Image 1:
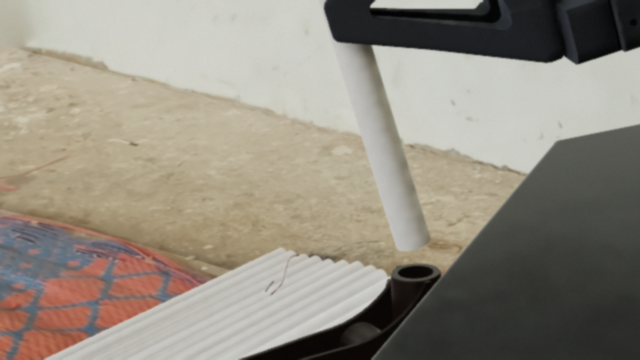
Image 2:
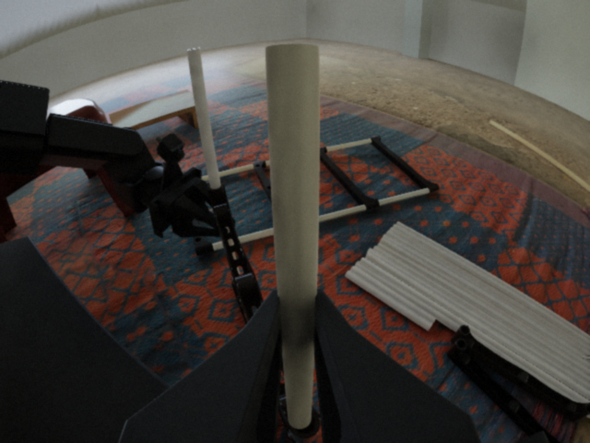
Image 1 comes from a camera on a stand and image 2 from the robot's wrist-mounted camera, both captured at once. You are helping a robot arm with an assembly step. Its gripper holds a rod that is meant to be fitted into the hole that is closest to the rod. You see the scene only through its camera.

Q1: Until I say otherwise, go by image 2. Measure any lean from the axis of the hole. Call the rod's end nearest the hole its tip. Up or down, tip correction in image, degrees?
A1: Up 12.7°
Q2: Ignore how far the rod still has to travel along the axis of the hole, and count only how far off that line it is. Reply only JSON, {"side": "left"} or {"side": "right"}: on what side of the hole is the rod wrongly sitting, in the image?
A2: {"side": "left"}
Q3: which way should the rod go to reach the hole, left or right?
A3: right
